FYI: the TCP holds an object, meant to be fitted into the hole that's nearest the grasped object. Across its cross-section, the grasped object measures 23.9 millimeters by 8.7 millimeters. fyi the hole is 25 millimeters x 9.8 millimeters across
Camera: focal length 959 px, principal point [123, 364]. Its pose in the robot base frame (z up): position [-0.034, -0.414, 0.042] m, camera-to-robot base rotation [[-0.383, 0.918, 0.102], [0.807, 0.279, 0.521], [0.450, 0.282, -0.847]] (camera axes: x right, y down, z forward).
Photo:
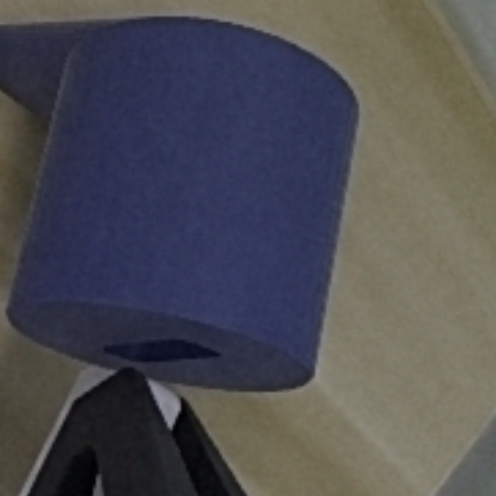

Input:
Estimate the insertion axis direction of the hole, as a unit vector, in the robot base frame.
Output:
[-0.94, 0.00, -0.34]

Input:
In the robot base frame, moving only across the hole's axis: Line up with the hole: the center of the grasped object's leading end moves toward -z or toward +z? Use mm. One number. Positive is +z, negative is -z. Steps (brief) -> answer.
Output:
Move to the right ≈ 3.0 mm, along [-0.19, 0.83, 0.52]
Move away from the viewer ≈ -3.6 mm, along [0.29, 0.55, -0.78]
z: 3.0 × 0.52 + -3.6 × -0.78 = 4.4 mm
Answer: +4.4

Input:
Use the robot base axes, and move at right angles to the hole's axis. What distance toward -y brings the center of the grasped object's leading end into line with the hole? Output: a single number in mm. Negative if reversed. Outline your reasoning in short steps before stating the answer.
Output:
Move to the right ≈ 3.0 mm, along [-0.19, 0.83, 0.52]
Move away from the viewer ≈ -3.6 mm, along [0.29, 0.55, -0.78]
y: 3.0 × 0.83 + -3.6 × 0.55 = 0.5 mm
Answer: -0.5

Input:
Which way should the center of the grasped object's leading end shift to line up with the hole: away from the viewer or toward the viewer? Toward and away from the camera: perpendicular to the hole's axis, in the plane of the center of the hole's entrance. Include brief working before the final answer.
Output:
Leading end at [133, 379], hole at [157, 351]
Gap along the axis ≈ 4.8 mm
Pushed straight in, it lands at [139, 352]
Its miss has a component of 4.5 px away from the viewer
Scale that way ≈ 1.25 px/mm
Offset = 4.5 / 1.25 = 3.6 mm
Answer: Toward

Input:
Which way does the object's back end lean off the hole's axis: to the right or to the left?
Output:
Left

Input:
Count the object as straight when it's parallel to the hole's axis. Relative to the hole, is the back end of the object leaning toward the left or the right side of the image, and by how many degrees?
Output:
Toward the left side, 14 degrees

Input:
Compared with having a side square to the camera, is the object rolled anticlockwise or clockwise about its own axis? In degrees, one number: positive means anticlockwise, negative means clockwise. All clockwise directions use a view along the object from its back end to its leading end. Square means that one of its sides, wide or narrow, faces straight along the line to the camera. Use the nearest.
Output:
-32

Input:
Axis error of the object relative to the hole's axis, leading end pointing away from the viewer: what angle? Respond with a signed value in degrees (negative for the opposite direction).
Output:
-2

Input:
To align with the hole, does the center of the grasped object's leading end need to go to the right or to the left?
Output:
Right

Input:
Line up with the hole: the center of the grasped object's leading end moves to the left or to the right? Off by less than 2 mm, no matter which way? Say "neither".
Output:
Right
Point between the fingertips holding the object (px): [130, 399]
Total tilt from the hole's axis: 14 deg
